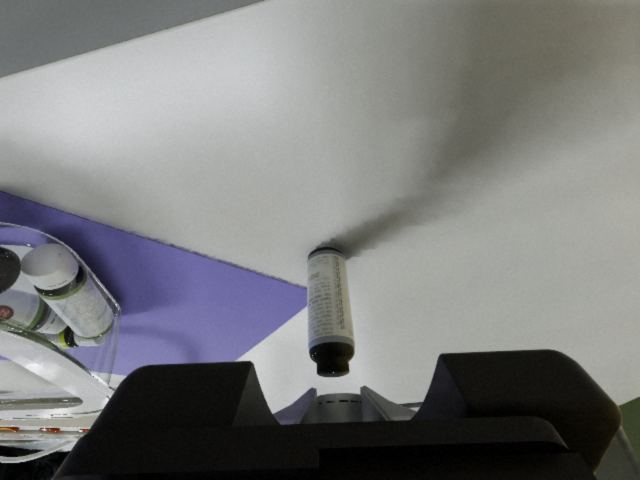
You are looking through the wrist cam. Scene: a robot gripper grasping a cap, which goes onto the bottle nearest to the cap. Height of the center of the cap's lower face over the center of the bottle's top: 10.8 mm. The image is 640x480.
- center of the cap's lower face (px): [339, 396]
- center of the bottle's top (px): [333, 372]
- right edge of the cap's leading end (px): [361, 395]
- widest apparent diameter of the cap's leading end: 45 px
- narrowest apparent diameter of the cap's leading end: 6 px
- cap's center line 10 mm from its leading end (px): [340, 420]
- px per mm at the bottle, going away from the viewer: 0.6
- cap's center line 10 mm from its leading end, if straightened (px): [340, 420]
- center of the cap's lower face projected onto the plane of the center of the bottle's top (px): [337, 372]
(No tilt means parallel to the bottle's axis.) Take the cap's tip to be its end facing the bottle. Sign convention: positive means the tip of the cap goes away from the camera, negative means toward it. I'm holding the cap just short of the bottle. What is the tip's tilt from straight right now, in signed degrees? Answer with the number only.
-6
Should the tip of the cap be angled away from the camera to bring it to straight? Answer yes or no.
yes
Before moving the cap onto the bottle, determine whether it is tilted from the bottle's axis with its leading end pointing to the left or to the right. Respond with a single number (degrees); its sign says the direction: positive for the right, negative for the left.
1
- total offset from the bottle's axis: 2.0 mm
